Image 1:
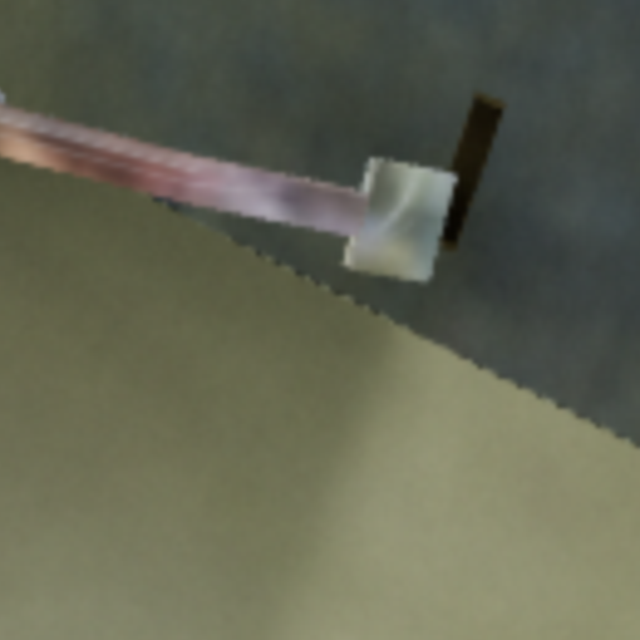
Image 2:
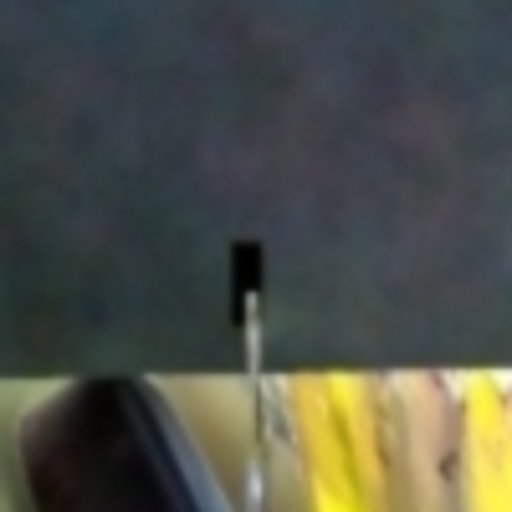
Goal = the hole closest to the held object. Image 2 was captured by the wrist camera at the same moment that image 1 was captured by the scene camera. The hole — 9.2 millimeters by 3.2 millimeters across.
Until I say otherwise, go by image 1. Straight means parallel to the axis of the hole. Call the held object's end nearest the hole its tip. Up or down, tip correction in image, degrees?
Down 4°
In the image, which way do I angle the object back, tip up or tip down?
Tip down
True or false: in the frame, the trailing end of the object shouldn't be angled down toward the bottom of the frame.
True
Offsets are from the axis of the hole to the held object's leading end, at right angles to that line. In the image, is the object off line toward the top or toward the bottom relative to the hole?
Toward the bottom
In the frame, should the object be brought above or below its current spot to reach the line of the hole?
Above
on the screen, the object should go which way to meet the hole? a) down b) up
b
